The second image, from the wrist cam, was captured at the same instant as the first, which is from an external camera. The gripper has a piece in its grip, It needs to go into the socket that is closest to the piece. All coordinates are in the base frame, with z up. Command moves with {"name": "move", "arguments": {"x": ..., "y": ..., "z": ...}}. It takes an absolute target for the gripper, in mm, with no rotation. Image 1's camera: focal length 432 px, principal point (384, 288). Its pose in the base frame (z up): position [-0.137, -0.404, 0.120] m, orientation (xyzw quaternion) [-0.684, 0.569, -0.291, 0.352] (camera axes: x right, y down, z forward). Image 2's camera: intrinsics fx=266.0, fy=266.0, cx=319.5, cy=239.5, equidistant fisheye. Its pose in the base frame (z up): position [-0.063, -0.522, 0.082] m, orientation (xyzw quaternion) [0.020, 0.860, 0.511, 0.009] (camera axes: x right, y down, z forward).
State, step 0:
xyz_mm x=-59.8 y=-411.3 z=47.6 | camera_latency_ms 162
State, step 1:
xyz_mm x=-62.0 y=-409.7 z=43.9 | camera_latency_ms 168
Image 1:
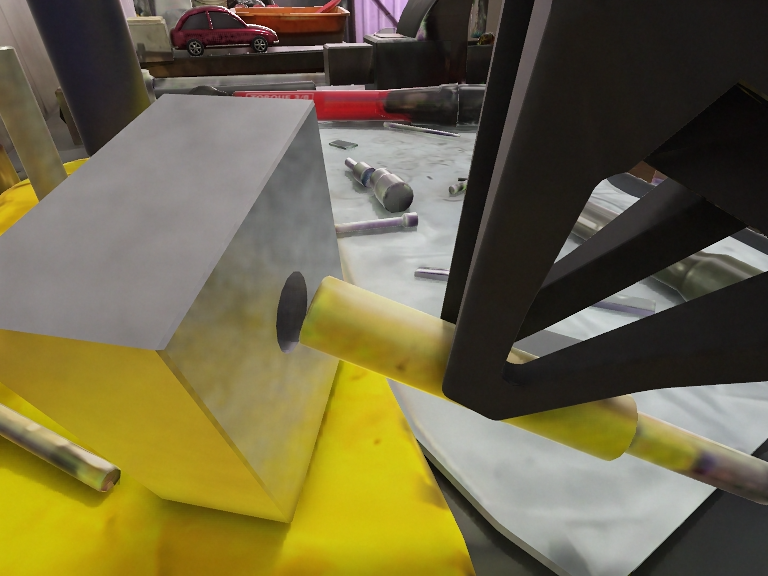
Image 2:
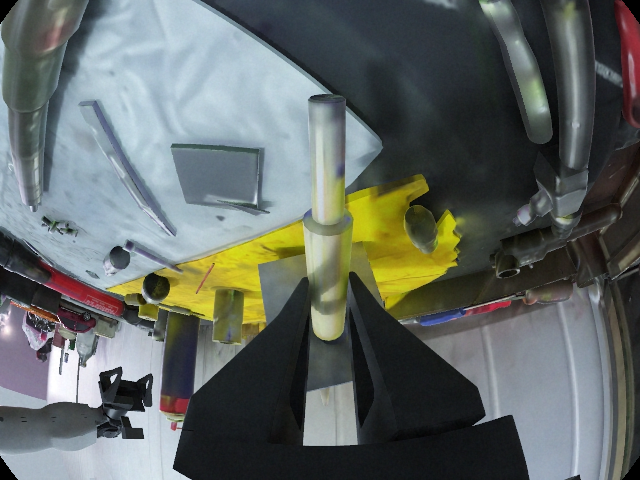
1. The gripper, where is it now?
x=-62.0 y=-409.7 z=43.9

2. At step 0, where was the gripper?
x=-59.8 y=-411.3 z=47.6

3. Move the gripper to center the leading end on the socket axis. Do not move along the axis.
{"name": "move", "arguments": {"x": -64.1, "y": -409.7, "z": 44.0}}
